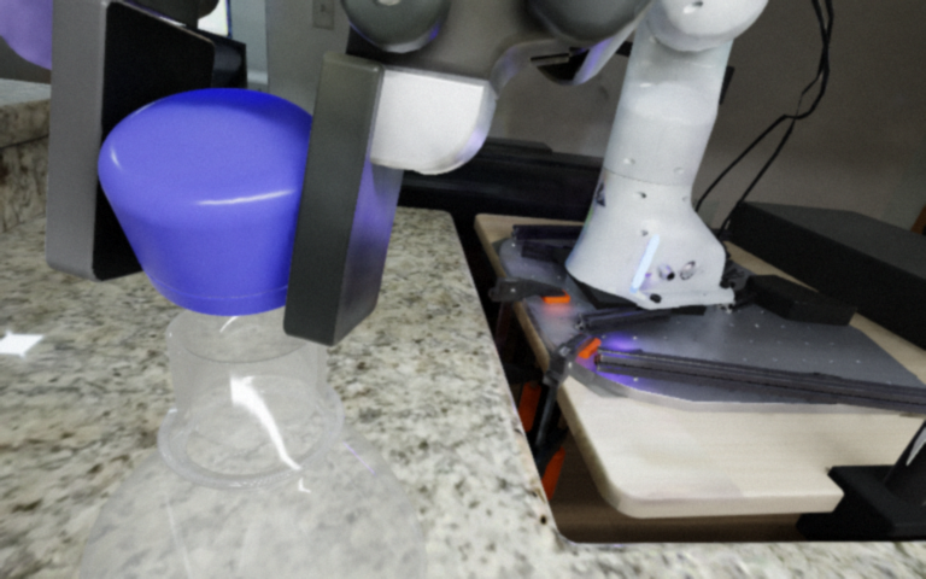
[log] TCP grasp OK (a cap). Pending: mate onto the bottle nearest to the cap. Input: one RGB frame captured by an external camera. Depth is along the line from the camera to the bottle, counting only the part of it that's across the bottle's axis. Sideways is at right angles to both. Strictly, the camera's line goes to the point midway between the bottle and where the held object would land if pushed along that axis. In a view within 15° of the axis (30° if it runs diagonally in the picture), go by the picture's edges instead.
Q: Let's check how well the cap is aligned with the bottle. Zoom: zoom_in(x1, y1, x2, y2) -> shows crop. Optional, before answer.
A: zoom_in(30, 90, 460, 520)
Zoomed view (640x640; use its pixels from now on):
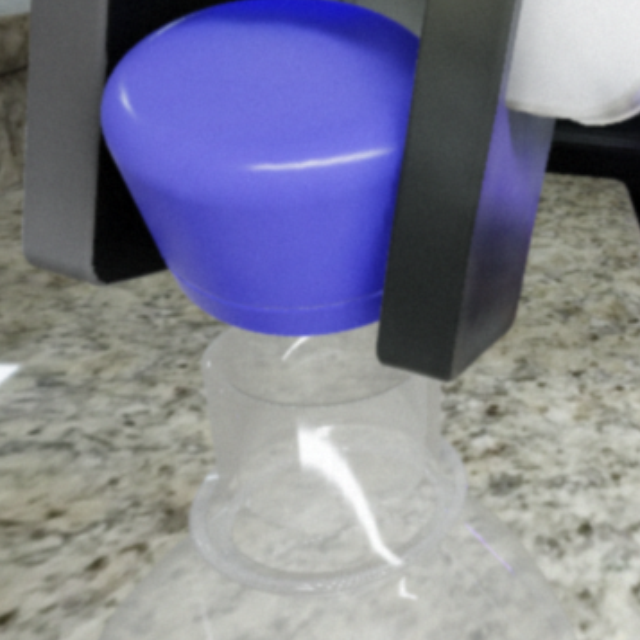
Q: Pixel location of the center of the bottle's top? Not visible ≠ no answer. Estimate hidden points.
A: (328, 349)
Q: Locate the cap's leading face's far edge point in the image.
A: (311, 140)
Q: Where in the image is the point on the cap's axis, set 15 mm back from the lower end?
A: (291, 112)
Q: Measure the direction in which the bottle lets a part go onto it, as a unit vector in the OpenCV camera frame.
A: [-0.14, 0.89, 0.44]
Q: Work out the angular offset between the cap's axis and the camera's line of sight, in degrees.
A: 46 degrees
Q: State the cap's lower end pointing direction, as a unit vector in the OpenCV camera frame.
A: [-0.13, 0.63, 0.76]
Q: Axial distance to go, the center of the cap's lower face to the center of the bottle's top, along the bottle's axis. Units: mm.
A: 14 mm
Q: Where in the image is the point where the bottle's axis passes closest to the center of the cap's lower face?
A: (320, 232)
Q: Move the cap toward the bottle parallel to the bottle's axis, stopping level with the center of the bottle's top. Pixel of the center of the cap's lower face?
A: (333, 341)
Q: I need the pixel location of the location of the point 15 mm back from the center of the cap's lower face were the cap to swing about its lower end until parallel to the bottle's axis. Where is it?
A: (317, 86)
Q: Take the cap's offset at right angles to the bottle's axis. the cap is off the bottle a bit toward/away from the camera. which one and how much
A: away, 2 mm
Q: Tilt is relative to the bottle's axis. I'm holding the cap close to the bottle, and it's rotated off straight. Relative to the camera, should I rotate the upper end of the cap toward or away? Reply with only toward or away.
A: away
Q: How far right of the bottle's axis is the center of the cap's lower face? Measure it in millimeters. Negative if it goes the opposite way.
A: 1
